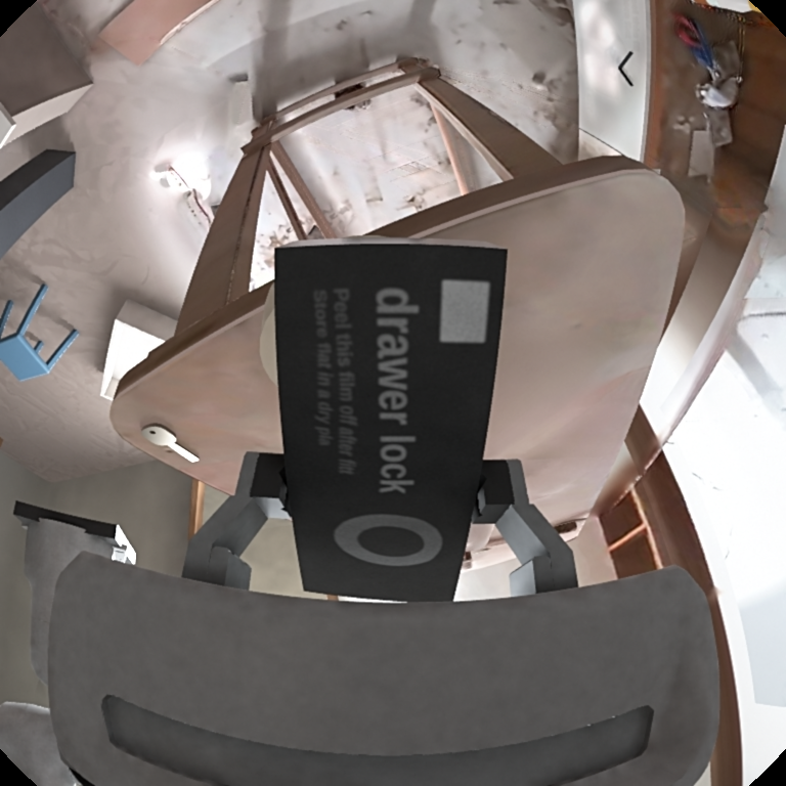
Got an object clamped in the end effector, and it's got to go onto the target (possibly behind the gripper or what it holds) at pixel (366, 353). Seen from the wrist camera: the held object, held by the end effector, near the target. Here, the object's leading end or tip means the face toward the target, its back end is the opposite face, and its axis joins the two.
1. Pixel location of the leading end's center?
(377, 455)
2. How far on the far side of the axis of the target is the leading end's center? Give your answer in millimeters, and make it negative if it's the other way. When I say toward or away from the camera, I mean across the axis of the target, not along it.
-1
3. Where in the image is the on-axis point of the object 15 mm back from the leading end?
(376, 483)
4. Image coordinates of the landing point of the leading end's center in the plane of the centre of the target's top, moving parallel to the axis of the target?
(362, 352)
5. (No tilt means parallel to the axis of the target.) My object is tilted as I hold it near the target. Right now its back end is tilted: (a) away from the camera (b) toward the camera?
b
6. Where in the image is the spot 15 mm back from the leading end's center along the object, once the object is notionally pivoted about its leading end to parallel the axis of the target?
(383, 494)
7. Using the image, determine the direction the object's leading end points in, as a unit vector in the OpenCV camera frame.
[-0.01, -0.47, 0.88]
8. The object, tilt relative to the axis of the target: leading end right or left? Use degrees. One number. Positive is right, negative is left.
6
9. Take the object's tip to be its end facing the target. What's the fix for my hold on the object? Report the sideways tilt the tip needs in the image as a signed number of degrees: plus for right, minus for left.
-6°
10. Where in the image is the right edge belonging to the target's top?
(468, 339)
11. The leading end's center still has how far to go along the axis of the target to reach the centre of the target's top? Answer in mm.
50 mm
